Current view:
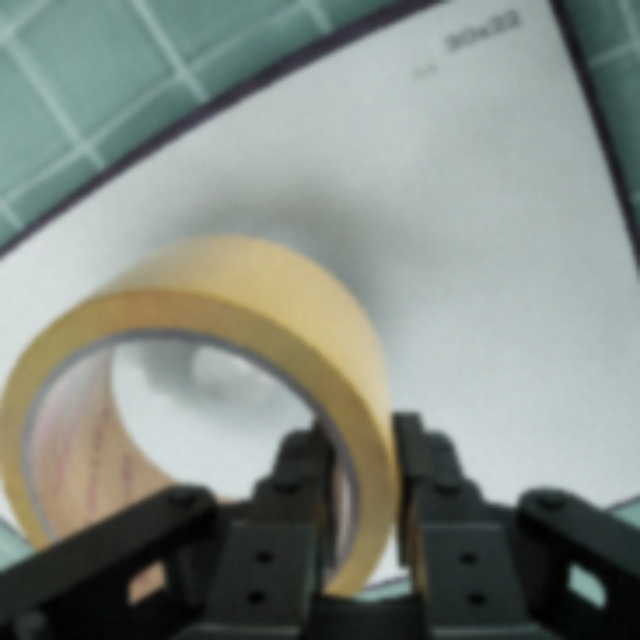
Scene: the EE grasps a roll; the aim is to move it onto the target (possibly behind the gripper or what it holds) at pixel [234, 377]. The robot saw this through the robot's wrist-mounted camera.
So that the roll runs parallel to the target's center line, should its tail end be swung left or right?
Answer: right

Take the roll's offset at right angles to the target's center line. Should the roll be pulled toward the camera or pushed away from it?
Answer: pushed

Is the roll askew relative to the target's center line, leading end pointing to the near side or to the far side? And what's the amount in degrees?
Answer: 15.0° to the far side

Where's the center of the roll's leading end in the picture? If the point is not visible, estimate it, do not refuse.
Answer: (229, 392)

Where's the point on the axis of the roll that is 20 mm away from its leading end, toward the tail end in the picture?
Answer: (214, 424)

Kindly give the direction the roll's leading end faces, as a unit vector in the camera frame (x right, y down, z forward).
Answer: [-0.06, -0.39, 0.92]

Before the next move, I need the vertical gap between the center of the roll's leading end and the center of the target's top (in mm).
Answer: 14.4

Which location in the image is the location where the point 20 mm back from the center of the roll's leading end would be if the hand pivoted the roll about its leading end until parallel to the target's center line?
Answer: (218, 440)
